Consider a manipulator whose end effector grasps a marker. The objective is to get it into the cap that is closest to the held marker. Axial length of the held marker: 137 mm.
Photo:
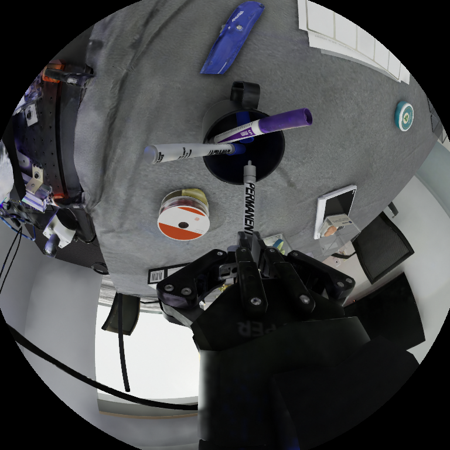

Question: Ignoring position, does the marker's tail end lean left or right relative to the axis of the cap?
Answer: left
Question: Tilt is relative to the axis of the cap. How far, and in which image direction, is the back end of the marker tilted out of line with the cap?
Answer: 7° to the left
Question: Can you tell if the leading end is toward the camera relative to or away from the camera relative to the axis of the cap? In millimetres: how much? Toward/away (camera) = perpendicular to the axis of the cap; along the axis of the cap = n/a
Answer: Unclear from this view: probably between 8.0 mm toward and 3.0 mm away. I'd look again from closer, or from another side.
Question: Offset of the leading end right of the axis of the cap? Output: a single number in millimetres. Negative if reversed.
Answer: +0.3
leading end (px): (249, 160)
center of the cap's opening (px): (246, 140)
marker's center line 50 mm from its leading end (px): (249, 205)
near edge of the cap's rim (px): (246, 137)
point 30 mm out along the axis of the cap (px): (250, 164)
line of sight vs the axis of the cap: 63 deg
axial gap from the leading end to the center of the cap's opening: 26.1 mm
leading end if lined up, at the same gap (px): (249, 160)
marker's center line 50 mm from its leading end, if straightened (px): (255, 205)
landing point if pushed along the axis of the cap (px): (246, 139)
